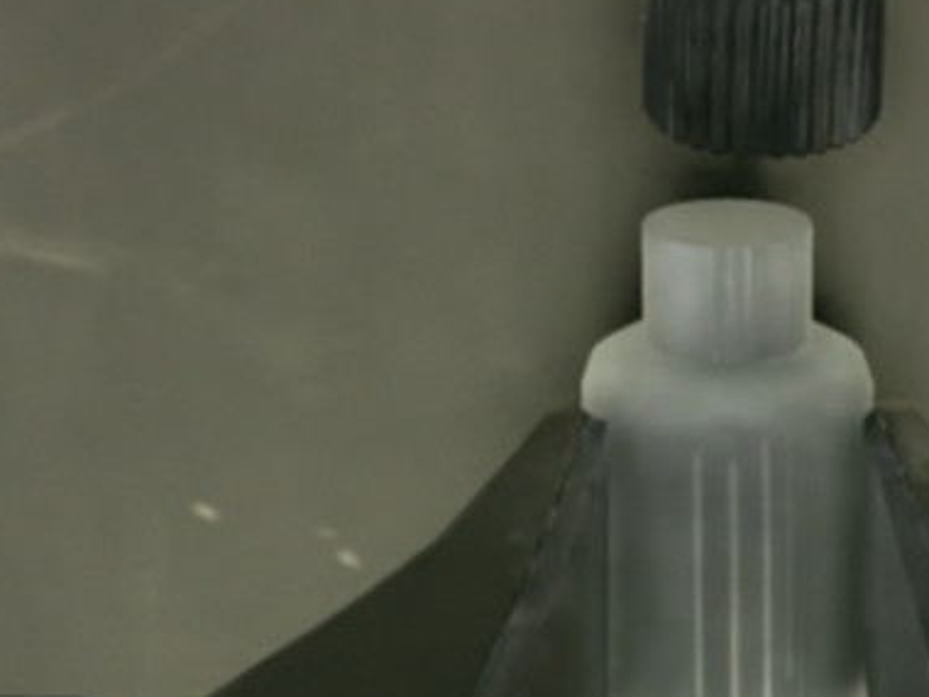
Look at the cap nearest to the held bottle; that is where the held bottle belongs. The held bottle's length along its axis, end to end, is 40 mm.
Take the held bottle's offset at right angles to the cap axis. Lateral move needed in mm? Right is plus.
2 mm
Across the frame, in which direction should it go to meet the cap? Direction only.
right
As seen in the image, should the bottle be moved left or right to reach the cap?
Right
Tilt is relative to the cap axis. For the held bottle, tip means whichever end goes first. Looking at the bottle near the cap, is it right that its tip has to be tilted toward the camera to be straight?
Yes
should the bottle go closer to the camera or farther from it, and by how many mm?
closer to the camera, 3 mm
